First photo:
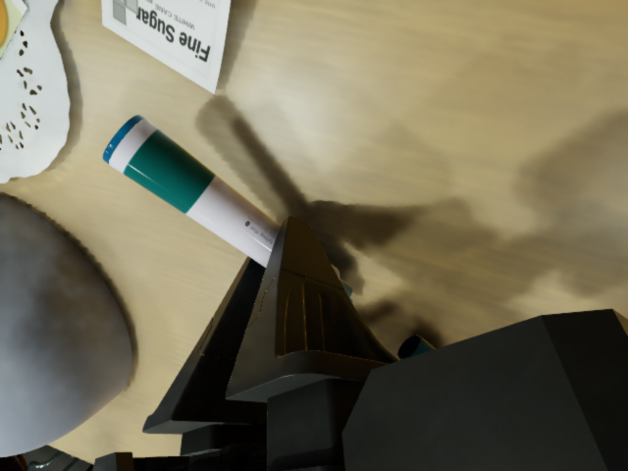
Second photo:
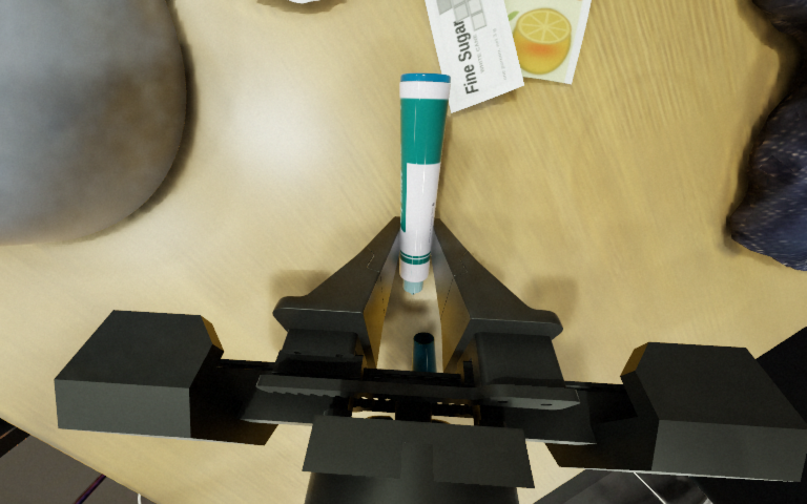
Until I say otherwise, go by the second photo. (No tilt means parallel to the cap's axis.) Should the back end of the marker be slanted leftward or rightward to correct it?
It should be slanted leftward.

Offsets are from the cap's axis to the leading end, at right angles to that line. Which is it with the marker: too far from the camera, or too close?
Too far from the camera, 1.7 mm.

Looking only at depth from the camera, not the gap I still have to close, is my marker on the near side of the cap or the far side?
It's on the far side.

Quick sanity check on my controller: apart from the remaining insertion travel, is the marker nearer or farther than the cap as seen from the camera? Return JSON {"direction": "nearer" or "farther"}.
{"direction": "farther"}

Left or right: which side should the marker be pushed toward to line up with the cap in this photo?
right

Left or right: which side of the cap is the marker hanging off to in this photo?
left

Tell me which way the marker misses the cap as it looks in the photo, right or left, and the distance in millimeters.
Left, 6.2 millimeters

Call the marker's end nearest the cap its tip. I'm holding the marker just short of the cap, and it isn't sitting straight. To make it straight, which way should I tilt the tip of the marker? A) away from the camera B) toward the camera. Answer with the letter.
B

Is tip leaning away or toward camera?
away
